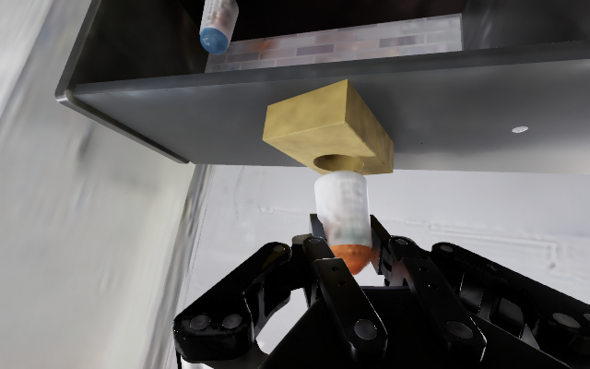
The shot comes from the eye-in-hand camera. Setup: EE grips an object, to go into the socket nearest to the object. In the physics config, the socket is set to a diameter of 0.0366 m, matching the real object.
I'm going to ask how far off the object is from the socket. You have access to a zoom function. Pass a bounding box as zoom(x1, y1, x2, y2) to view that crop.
zoom(270, 80, 480, 290)
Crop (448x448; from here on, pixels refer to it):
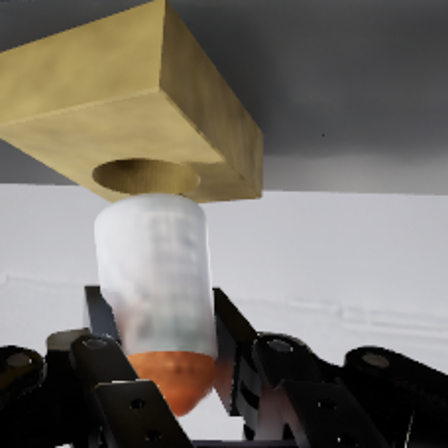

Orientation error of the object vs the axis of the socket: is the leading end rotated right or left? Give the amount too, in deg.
8 degrees left

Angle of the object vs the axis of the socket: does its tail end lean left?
No

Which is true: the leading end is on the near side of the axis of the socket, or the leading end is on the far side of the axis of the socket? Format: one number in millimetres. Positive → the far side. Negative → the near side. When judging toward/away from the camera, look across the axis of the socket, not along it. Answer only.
-6.7

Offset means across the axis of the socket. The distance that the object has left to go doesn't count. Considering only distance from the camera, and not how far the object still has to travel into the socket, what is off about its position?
It is too close to the camera

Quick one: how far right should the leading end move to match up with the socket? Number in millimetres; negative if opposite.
-2.2

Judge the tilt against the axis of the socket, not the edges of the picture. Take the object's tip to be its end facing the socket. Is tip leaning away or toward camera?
away

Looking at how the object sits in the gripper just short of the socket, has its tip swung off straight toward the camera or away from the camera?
Its tip has swung 12° away from the camera.

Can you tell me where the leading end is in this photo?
(148, 217)

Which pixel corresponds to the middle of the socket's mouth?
(144, 179)

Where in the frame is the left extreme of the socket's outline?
(91, 175)

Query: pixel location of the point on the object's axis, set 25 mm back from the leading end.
(155, 291)

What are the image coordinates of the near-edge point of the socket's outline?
(146, 158)

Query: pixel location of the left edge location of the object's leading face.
(95, 220)

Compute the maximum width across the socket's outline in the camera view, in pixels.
109

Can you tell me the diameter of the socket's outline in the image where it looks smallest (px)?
37

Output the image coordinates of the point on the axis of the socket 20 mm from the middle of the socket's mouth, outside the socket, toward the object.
(140, 236)

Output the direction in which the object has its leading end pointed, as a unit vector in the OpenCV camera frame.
[0.00, -0.89, 0.46]

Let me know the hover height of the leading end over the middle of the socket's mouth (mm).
15.4

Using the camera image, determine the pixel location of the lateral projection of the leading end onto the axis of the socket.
(141, 222)

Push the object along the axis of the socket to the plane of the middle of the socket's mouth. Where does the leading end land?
(152, 172)

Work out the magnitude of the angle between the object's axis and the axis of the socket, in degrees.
15

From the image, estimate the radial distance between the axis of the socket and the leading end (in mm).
7.0
